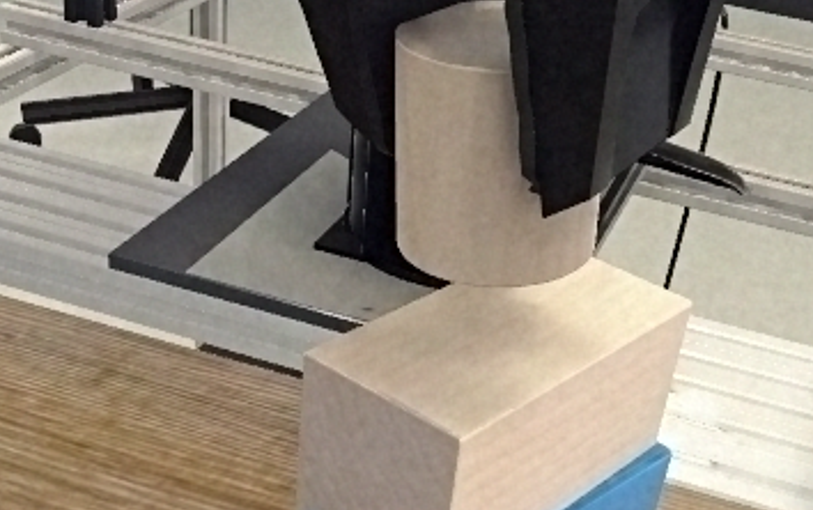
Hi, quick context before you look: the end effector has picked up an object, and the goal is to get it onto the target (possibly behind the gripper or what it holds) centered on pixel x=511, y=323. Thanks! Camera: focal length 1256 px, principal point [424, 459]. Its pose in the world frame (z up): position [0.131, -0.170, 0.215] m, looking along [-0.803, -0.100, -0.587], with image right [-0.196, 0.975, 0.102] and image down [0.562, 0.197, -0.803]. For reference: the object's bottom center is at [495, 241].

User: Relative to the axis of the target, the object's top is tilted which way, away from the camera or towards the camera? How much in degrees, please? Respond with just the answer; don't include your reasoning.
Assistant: towards, 1°
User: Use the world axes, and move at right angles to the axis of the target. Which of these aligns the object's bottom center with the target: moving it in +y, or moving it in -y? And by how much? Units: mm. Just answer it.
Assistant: +y, 4.0 mm
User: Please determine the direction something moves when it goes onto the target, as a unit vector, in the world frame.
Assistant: [0.00, 0.00, -1.00]
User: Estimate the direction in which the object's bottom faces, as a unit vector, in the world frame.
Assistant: [-0.02, 0.09, -1.00]
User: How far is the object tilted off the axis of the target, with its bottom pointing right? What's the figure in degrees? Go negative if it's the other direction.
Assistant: 5
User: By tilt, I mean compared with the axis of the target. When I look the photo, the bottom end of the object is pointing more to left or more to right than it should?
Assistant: right
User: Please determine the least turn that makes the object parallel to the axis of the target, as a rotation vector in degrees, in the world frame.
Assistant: [-5, -1, 0]
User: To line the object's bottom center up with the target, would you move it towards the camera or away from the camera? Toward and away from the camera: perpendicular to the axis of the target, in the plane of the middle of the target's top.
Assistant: away
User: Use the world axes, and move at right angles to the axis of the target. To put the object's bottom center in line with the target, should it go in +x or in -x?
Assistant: -x
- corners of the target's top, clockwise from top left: [302, 349], [550, 234], [695, 301], [459, 441]
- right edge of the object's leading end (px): [594, 247]
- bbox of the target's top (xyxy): [302, 234, 695, 441]
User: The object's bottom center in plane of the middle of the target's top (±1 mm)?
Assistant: no
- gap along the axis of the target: 14.8 mm
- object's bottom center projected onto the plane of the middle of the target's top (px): [482, 329]
